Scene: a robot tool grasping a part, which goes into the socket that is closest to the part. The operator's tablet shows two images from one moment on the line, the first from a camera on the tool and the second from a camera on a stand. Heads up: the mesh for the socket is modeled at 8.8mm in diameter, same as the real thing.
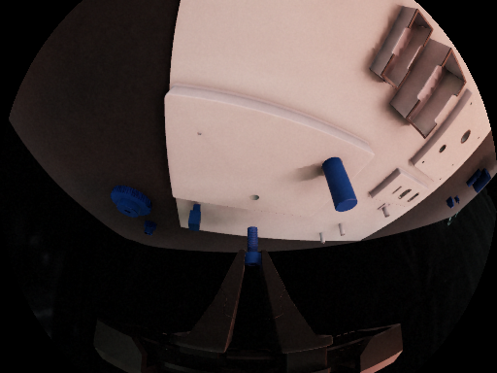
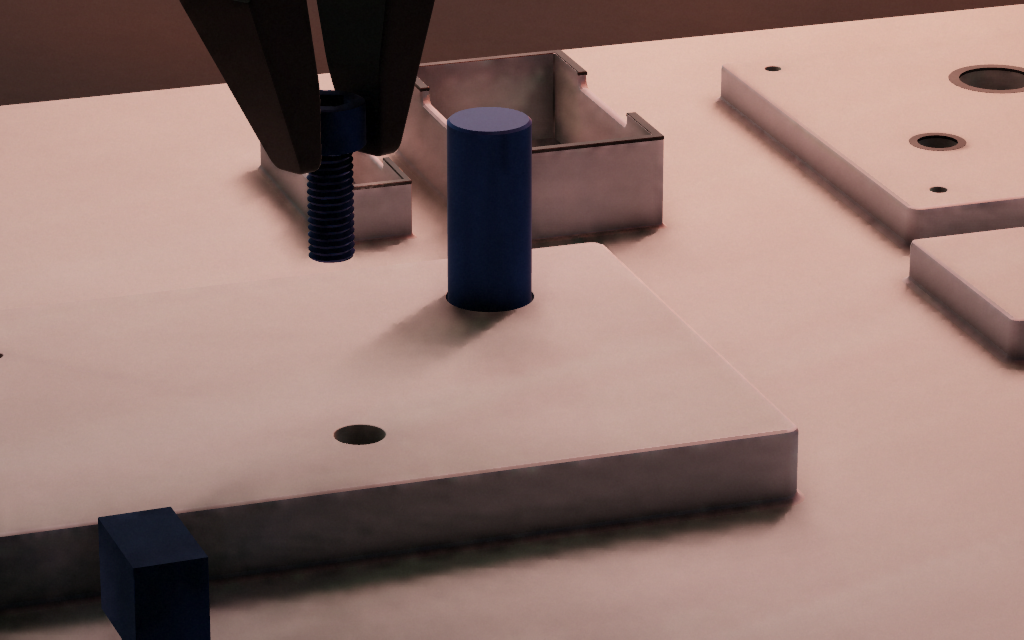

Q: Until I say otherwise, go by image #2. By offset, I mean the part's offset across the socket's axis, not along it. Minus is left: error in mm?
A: -4.4 mm

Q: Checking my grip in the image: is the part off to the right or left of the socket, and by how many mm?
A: Left, 4.4 mm

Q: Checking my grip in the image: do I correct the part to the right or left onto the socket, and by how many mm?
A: Right, 4.4 mm

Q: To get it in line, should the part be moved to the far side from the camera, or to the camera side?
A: To the camera side, 3.7 mm.

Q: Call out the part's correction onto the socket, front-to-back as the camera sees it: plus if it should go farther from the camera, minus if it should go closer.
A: -3.7 mm
